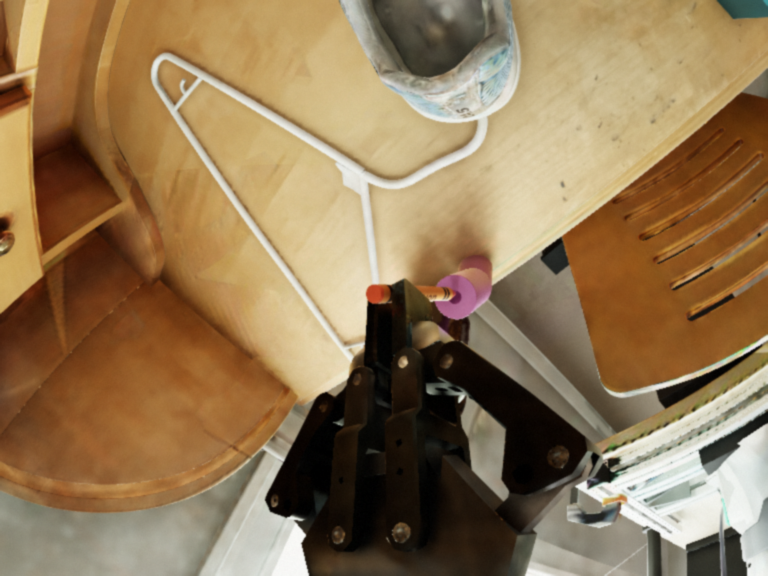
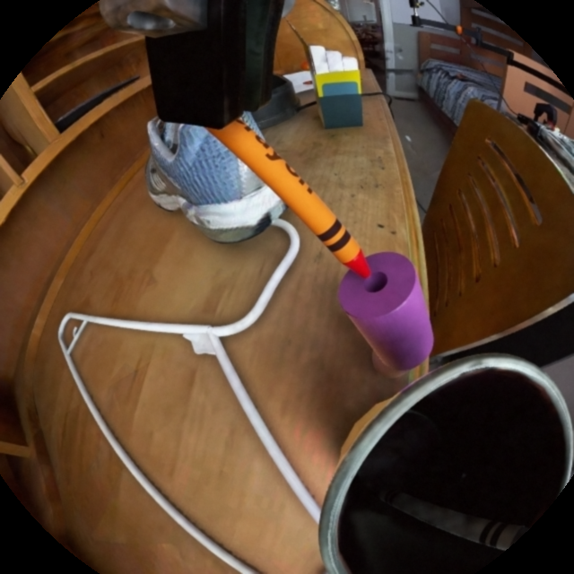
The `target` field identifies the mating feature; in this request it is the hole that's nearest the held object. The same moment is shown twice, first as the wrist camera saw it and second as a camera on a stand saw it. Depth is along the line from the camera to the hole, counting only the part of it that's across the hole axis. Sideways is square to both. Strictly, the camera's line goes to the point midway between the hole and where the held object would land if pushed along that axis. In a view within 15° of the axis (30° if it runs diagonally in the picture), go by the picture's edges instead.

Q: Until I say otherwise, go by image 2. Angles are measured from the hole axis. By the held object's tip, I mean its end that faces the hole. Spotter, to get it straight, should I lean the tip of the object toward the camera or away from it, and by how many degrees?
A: Away from the camera, 6°

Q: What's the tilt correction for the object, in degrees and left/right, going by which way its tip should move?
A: 8° left

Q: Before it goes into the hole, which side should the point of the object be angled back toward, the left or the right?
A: It should be angled back toward the left.

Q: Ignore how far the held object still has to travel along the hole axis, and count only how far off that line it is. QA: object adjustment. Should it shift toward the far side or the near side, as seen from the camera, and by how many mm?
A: Near side, 2.3 mm

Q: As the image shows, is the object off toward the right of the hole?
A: No

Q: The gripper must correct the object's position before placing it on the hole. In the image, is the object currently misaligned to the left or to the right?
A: To the left
